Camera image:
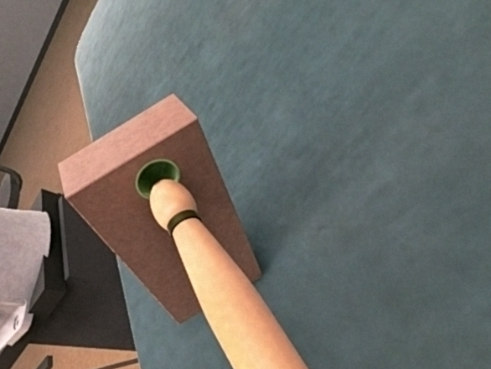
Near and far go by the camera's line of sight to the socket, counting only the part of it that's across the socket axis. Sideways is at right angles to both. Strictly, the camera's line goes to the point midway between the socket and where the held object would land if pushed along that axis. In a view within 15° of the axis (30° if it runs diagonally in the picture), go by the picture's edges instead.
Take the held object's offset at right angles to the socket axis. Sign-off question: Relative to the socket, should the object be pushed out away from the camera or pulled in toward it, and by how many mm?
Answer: In toward the camera, 1.8 mm
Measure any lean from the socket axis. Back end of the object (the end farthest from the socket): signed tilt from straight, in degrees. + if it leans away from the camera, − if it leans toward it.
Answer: 12.7°
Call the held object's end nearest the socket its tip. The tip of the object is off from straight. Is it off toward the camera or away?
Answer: toward
